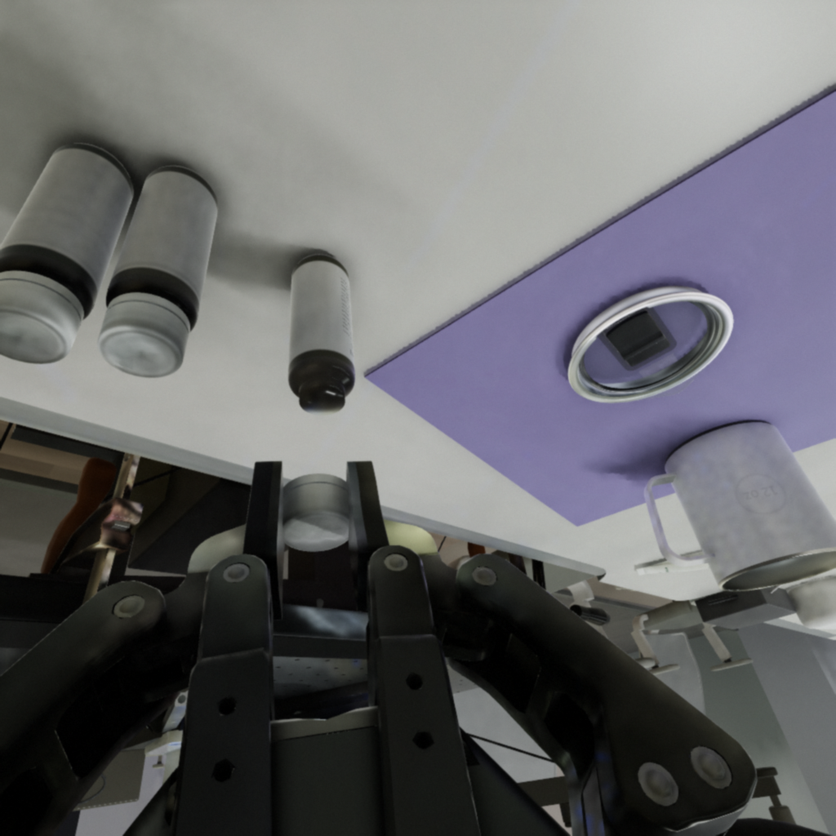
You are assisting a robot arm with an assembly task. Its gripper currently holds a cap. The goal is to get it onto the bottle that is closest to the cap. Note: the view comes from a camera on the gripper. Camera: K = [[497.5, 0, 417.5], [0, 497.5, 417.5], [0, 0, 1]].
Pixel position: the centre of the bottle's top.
[322, 402]
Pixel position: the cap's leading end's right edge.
[352, 493]
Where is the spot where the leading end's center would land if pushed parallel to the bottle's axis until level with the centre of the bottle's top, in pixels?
[316, 395]
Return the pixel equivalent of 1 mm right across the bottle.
2.9
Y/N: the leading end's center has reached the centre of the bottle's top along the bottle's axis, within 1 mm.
no
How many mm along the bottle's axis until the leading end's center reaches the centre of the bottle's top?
38.1 mm
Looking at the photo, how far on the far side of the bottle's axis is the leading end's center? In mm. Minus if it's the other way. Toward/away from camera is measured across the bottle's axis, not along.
-3.8
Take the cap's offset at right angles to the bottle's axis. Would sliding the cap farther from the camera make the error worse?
No
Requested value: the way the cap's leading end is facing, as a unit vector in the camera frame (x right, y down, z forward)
[-0.16, -0.70, 0.69]
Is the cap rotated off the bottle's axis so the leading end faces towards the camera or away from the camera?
away
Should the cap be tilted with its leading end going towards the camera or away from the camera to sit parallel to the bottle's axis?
towards
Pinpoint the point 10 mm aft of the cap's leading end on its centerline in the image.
[317, 522]
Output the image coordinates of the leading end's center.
[316, 494]
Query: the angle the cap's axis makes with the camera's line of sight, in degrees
53°
